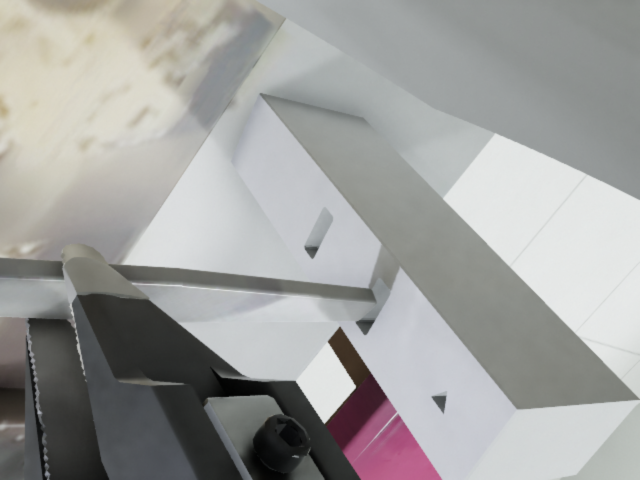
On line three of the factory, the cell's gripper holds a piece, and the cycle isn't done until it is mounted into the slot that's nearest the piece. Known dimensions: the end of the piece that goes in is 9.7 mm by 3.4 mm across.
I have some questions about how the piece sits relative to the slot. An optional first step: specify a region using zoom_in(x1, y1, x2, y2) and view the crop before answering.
zoom_in(270, 200, 480, 410)
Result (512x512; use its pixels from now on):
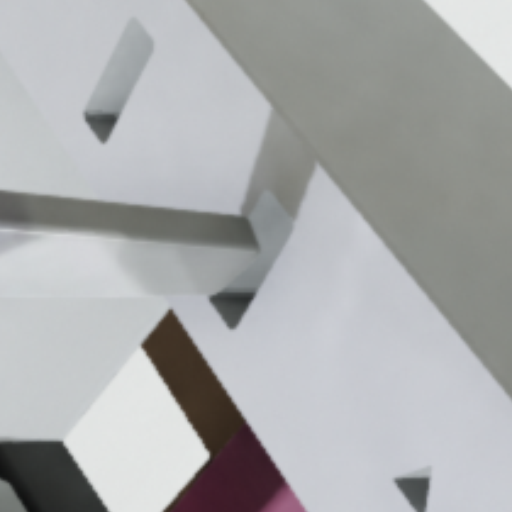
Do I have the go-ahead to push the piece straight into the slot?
Not yet. Twist the piece 16.0° anticlockwise, as seen from its rear end. Then push it straight in.
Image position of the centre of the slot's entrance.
[249, 260]
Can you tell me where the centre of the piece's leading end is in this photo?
[235, 256]
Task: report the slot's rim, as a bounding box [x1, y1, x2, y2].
[204, 186, 296, 334]
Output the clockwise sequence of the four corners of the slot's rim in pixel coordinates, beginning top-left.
[266, 186], [296, 225], [232, 334], [204, 293]
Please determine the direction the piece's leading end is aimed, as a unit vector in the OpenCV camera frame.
[0.81, 0.09, 0.59]
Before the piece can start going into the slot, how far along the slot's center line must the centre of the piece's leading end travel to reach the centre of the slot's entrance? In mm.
2 mm
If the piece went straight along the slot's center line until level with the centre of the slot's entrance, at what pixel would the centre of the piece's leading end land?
[251, 257]
